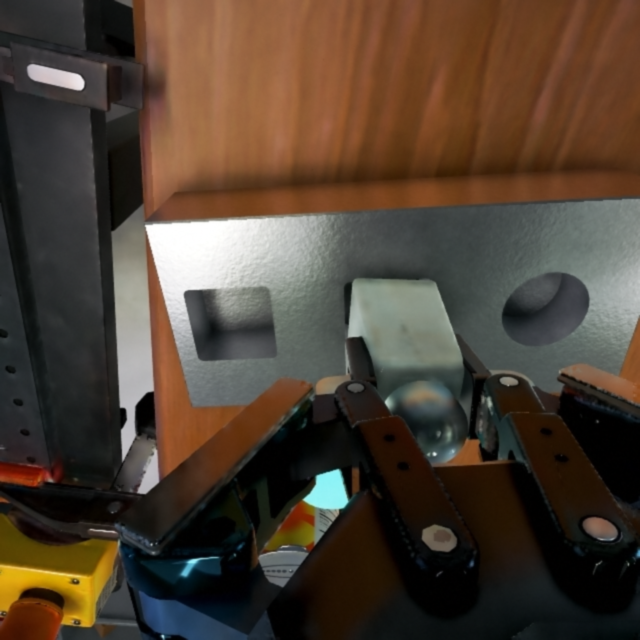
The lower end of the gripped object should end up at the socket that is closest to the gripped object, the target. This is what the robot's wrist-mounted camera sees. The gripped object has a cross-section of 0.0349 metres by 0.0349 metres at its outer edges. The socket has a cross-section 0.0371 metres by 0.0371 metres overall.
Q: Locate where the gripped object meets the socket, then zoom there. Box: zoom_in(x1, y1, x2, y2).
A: zoom_in(270, 170, 570, 470)
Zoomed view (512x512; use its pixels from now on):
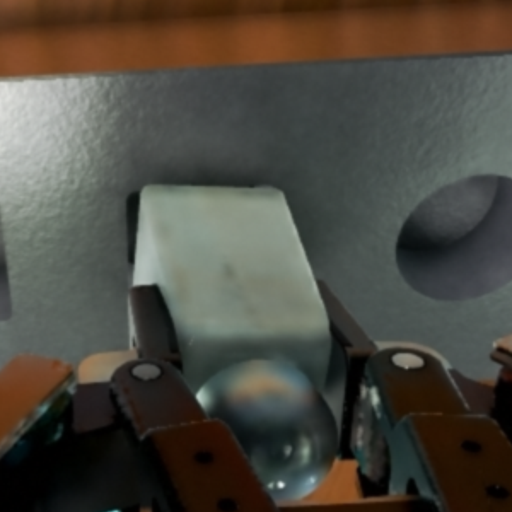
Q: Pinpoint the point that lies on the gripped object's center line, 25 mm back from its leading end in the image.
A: (221, 301)
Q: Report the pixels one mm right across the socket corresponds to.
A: 3.9
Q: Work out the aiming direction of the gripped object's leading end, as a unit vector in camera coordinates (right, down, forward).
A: [-0.02, -0.50, 0.86]
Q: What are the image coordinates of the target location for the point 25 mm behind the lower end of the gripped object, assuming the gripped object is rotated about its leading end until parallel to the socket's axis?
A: (218, 302)
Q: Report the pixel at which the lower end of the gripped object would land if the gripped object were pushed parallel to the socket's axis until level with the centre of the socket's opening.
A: (202, 242)
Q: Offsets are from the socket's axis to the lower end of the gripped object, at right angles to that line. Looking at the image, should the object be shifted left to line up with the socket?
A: Yes
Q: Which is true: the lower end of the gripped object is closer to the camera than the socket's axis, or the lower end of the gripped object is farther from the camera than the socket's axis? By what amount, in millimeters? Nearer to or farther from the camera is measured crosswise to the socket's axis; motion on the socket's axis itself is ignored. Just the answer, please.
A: 3.0 mm closer
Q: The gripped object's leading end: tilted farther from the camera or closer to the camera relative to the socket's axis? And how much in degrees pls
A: 0.0 degrees
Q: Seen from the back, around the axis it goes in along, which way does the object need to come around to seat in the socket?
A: Counterclockwise
